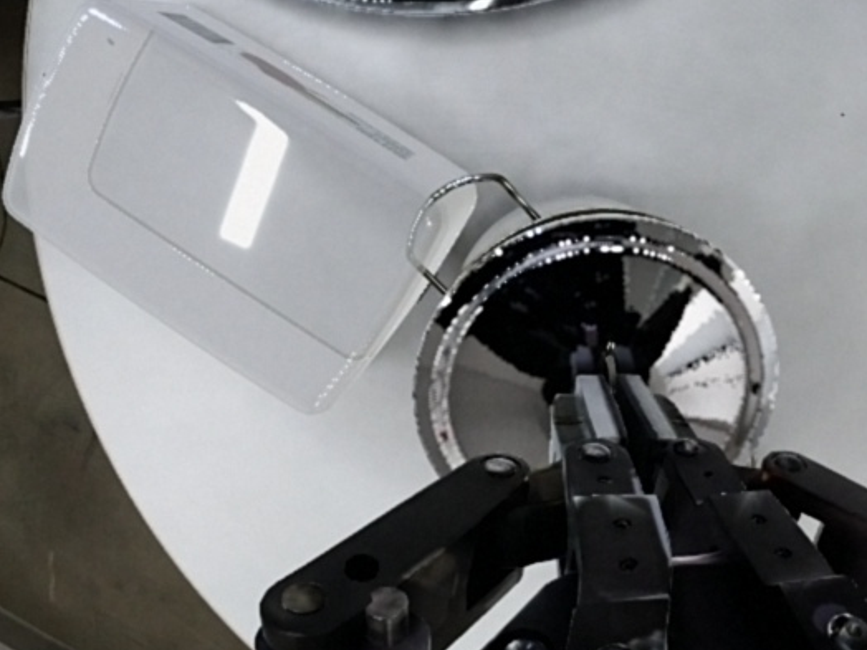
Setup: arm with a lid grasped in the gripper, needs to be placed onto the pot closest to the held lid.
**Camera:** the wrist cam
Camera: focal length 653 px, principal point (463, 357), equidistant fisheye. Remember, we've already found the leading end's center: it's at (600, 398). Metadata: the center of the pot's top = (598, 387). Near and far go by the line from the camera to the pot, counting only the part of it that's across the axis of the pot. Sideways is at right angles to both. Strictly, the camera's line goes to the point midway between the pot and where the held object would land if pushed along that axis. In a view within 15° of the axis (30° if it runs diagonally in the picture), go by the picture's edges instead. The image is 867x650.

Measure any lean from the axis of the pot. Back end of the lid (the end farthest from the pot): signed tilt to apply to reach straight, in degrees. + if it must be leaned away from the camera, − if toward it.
-4°

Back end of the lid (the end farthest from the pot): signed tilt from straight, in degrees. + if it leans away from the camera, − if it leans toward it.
4°
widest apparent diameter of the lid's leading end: 366 px
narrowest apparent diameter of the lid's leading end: 321 px
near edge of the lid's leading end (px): (541, 224)
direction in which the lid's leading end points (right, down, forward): [0.04, -0.42, 0.91]
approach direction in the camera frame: [0.06, -0.36, 0.93]
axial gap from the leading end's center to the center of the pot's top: 6 mm
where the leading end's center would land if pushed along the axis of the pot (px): (598, 389)
